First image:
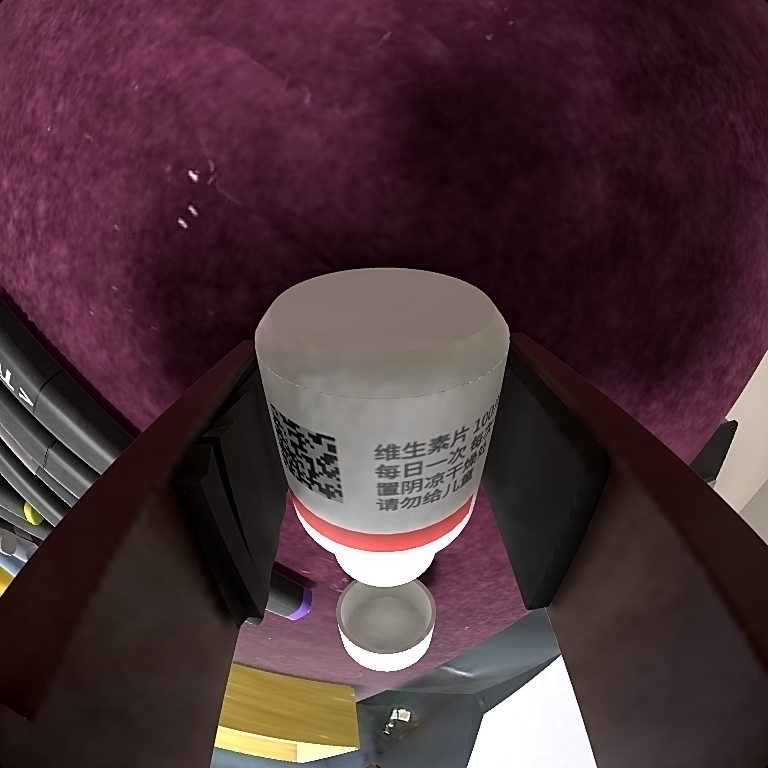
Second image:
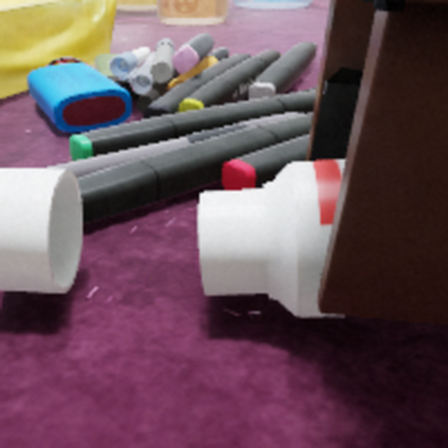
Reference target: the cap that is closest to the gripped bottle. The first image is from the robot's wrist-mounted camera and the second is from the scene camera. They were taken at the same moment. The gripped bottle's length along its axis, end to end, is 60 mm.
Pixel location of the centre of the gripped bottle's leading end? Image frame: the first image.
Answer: (385, 541)
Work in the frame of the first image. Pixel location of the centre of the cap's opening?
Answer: (386, 610)
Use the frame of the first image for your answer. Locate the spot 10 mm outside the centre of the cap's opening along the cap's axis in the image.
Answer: (385, 594)
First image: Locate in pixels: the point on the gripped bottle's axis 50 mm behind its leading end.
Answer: (382, 359)
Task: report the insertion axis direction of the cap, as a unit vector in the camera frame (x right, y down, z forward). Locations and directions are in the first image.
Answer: [0.01, 0.88, 0.47]
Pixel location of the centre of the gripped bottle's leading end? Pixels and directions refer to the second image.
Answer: (204, 243)
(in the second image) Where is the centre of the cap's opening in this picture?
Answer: (66, 231)
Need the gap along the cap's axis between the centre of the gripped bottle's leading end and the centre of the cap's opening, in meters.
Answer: 0.0339 m
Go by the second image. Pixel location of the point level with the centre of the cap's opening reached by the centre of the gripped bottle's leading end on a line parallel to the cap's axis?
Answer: (67, 237)
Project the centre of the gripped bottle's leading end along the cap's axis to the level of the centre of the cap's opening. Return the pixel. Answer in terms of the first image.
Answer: (386, 605)
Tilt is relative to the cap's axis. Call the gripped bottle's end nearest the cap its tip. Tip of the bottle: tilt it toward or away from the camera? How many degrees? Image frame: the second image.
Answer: Toward, 2.9°
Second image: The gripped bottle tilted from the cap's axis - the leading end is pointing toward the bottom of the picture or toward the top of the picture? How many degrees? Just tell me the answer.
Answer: down, 5.0°
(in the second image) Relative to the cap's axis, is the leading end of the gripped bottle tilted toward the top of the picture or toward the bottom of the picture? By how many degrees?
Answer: down, 5.0°
